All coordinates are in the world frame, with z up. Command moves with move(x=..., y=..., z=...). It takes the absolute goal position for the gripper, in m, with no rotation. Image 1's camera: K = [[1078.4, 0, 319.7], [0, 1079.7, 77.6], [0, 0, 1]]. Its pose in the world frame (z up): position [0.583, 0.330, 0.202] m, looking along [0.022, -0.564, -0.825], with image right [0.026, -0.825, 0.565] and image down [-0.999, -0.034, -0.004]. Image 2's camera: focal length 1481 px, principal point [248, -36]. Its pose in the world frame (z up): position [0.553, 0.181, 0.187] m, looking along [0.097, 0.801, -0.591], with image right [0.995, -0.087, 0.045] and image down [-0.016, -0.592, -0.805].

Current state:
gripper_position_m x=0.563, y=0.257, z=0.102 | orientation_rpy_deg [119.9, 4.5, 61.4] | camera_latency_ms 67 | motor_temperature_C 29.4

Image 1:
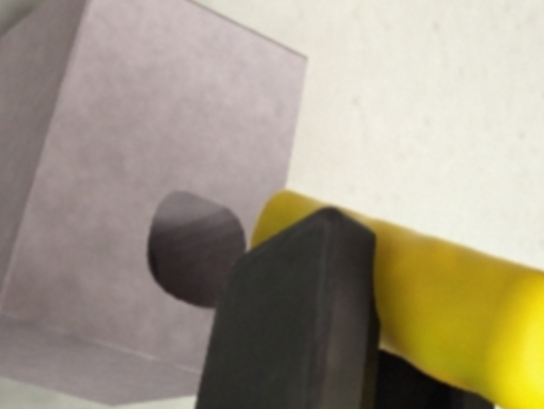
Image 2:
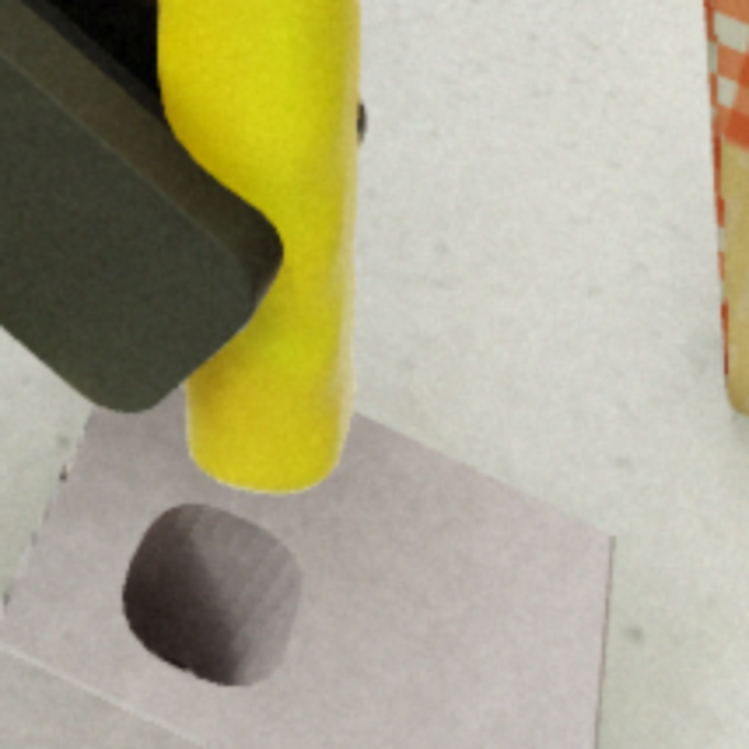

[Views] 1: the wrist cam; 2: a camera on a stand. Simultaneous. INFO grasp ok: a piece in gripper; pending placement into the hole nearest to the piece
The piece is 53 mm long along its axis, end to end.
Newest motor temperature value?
29.4 C

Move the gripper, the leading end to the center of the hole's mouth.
move(x=0.559, y=0.258, z=0.080)
